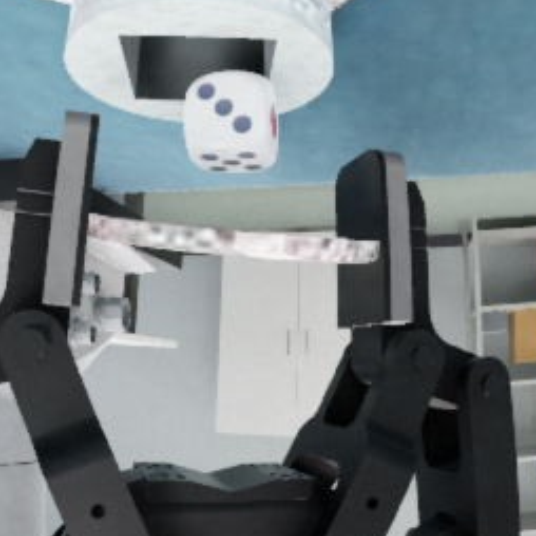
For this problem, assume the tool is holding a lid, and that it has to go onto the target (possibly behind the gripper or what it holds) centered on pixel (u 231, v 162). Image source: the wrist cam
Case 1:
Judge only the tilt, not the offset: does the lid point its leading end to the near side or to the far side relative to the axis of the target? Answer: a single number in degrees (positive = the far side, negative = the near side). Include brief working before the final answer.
If it were straight, the lid would be seen about 78° from end-on
It's seen about 90° from end-on
Its rear end leans 90 - 78 = 12° to the far side, so its leading end points to the near side
So: -12

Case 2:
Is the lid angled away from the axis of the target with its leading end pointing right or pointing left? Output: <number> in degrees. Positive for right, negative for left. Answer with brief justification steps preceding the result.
Leading end at x=231, y=229
10 mm back along its center line: x=226, y=278
If it were straight, that would be at x=230, y=278
The difference has a component of 3.1 px left
At about 4.99 px/mm, that's 3.1 / 4.99 = 0.6 mm
Its rear end leans asin(0.6 / 10) = 3° that way, so its leading end points right
So: 3

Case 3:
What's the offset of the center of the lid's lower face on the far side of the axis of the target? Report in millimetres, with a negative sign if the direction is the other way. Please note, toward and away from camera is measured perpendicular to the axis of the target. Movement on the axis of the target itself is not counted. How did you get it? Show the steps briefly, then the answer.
Leading end at x=231, y=229, target at x=231, y=162
Gap along the axis ≈ 14.0 mm
Pushed straight on, it lands at x=233, y=163
Its miss has a component of 0.7 px to the far side
Scale that way ≈ 1.52 px/mm
Offset = 0.7 / 1.52 = 0.5 mm
So: 0.5

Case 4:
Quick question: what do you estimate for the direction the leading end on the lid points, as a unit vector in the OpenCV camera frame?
[0.10, -0.99, 0.12]

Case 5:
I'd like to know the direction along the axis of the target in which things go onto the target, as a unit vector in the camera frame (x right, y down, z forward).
[0.05, -0.94, 0.34]

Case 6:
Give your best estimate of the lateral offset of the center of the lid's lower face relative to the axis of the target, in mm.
0.6 mm
